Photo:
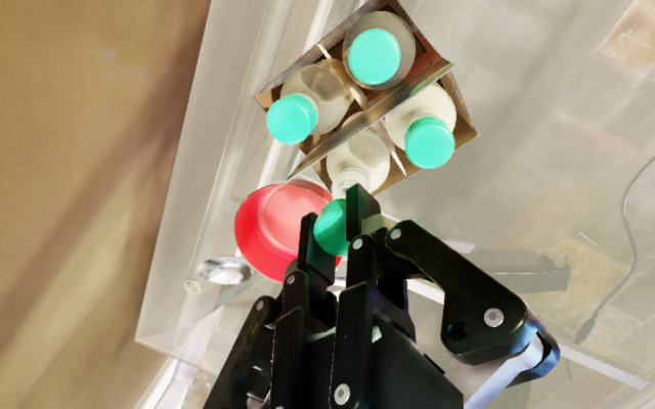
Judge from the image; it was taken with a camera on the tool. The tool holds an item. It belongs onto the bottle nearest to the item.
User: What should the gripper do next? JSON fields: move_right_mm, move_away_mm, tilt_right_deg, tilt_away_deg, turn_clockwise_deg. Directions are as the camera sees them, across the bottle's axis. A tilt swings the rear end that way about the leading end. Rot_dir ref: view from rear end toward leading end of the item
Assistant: {"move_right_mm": -0.3, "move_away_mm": 0.2, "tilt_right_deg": 4, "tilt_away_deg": -1, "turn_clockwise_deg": 0}
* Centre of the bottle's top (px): (348, 200)
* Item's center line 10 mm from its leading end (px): (340, 228)
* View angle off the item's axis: 29°
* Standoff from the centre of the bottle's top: 24.5 mm
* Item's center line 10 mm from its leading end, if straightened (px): (341, 228)
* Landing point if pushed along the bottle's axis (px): (349, 200)
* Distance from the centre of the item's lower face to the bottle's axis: 0.4 mm
